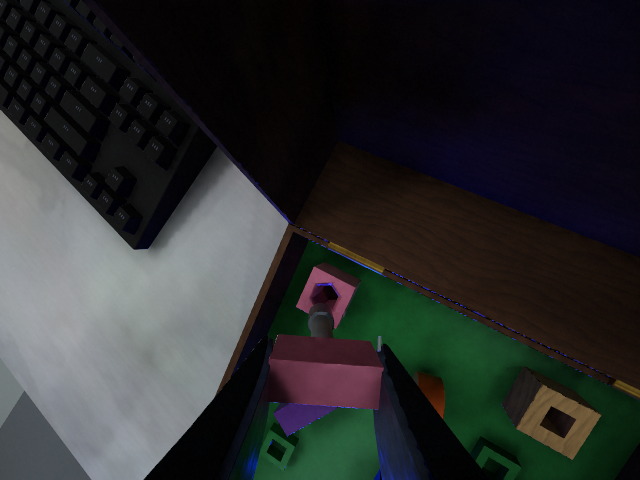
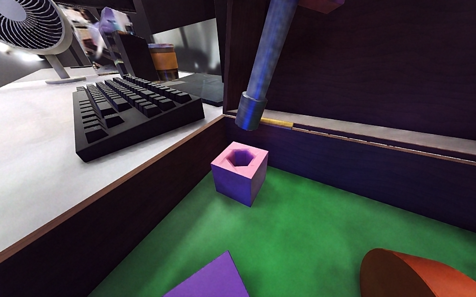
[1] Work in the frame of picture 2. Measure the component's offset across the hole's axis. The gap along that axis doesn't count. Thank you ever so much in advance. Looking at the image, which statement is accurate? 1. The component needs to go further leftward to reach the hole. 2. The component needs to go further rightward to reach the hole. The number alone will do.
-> 1

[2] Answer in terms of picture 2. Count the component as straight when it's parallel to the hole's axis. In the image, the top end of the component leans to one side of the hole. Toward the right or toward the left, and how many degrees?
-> Toward the right, 15.8°

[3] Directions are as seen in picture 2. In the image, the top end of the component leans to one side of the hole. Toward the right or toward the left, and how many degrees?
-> Toward the right, 15.8°

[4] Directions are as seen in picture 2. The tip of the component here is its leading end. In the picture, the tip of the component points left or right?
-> left

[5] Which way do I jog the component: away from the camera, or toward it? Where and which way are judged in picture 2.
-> away

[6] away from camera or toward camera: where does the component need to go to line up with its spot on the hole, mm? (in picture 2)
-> away from camera, 3 mm
